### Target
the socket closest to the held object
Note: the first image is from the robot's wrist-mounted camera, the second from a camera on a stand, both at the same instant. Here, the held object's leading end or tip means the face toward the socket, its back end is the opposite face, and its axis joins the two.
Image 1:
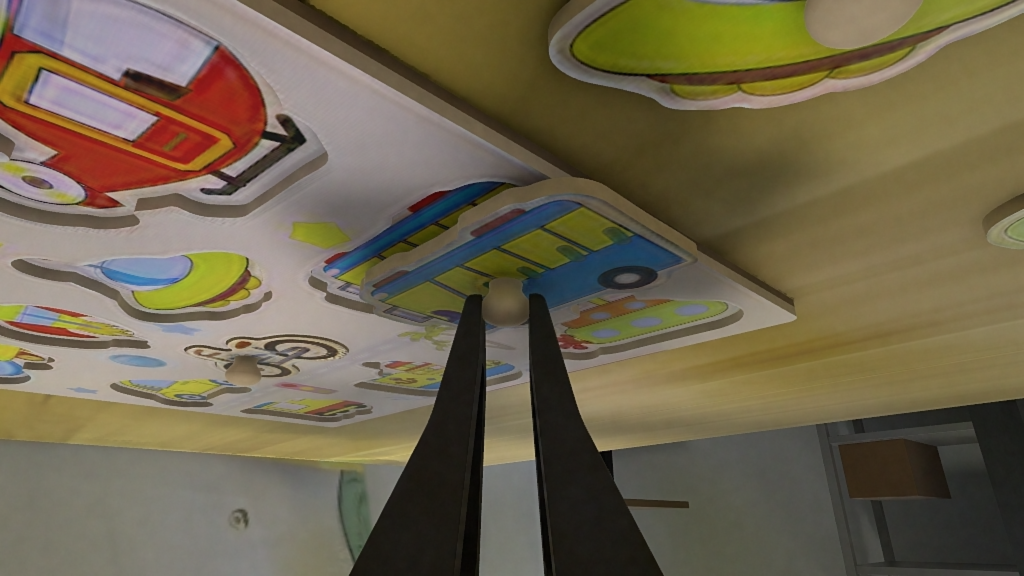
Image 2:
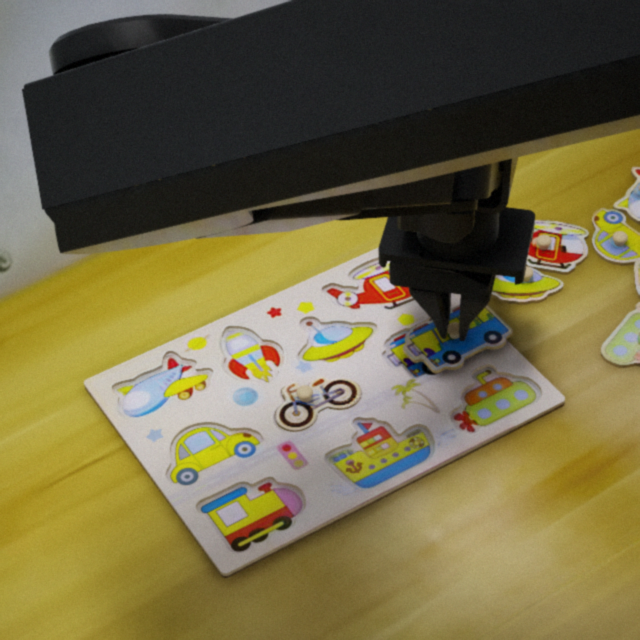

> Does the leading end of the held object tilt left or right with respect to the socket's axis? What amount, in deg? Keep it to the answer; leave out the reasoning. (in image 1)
0 degrees
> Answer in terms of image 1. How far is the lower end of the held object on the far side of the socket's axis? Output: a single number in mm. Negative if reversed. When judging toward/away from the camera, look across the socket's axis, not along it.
-6.0
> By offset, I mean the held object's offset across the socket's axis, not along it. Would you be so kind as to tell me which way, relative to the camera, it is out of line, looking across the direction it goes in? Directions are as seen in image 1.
Toward the camera
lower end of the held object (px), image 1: (507, 273)
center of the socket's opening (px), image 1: (450, 273)
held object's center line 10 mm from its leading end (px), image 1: (507, 312)
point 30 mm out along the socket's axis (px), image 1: (446, 392)
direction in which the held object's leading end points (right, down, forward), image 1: [0.00, -0.92, 0.39]
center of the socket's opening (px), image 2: (435, 343)
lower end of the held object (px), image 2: (455, 339)
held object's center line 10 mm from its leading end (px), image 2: (455, 330)
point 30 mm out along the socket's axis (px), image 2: (435, 315)
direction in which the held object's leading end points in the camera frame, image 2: [0.05, 0.70, 0.71]
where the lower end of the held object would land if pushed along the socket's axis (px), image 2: (455, 341)
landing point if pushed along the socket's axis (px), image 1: (507, 264)
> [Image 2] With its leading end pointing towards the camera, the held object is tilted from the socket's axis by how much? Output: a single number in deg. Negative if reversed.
0
